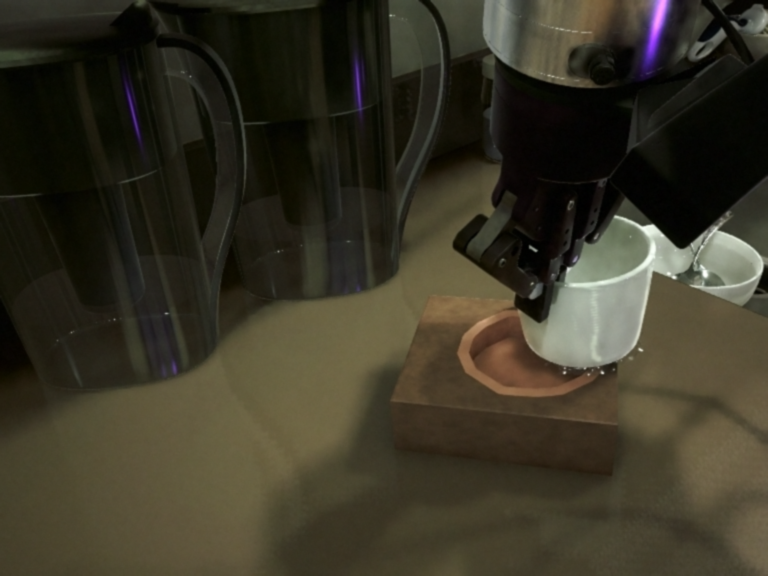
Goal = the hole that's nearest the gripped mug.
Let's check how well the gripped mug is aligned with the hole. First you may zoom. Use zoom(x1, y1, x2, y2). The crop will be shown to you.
zoom(370, 190, 710, 530)
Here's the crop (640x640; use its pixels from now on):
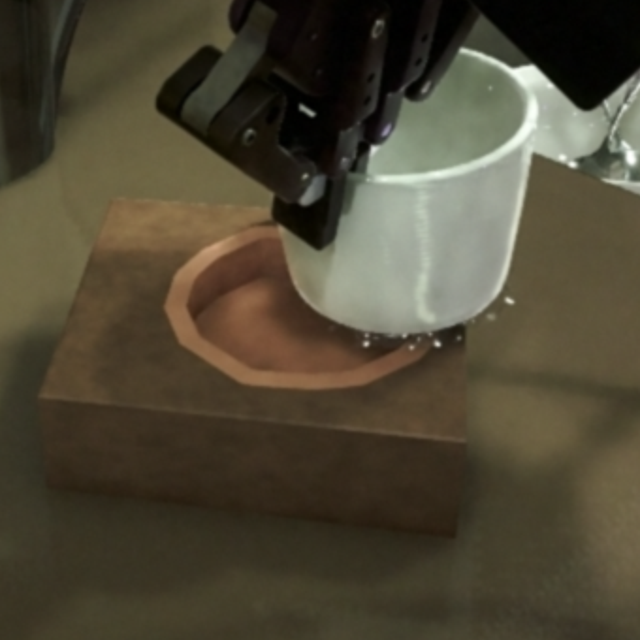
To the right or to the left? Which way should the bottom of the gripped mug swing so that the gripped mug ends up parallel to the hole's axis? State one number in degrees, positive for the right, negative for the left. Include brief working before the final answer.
Bottom at [395, 276]
50 mm back along its center line: [392, 157]
If it were straight, that would be at [404, 155]
The difference has a component of 11.3 px to the left
At about 3.08 px/mm, that's 11.3 / 3.08 = 3.7 mm
Its top leans asin(3.7 / 50) = 4° that way, so its bottom points to the right
=> -4
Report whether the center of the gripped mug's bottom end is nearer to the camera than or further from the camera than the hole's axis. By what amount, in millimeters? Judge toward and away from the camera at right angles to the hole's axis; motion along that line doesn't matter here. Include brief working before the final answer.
Bottom at [395, 276], hole at [299, 301]
Gap along the axis ≈ 6.0 mm
Pushed straight in, it lands at [394, 290]
Its miss has a component of 17.3 px further from the camera
Scale that way ≈ 1.67 px/mm
Offset = 17.3 / 1.67 = 10.4 mm
=> 10.4 mm further
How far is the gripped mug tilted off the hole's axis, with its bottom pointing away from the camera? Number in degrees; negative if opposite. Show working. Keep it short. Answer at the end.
If it were straight, the gripped mug would be seen about 54° from end-on
It's seen about 53° from end-on
Its top leans 54 - 53 = 1° nearer to the camera, so its bottom points further from the camera
=> 1
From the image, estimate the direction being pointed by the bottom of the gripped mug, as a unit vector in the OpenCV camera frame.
[0.15, 0.83, 0.53]
